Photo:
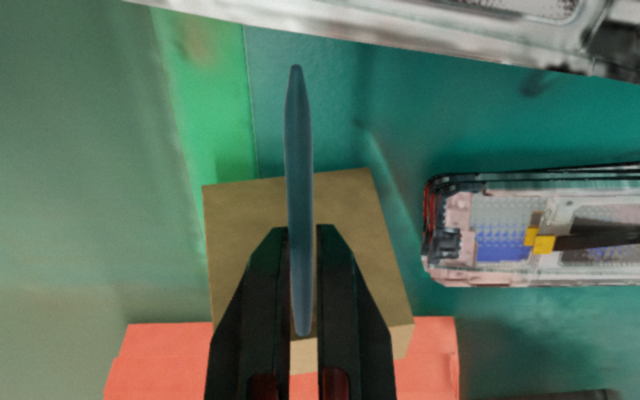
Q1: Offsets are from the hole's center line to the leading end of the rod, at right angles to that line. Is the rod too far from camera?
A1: No

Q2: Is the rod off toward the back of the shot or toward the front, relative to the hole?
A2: Toward the front

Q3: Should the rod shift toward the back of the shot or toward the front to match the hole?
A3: Toward the back

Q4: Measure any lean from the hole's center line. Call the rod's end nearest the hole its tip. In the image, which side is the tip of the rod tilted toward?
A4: Right

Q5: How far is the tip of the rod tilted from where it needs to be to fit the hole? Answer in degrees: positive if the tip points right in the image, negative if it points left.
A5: +1.5°

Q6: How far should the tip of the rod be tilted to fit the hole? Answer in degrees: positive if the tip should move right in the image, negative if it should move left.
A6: -1.5°
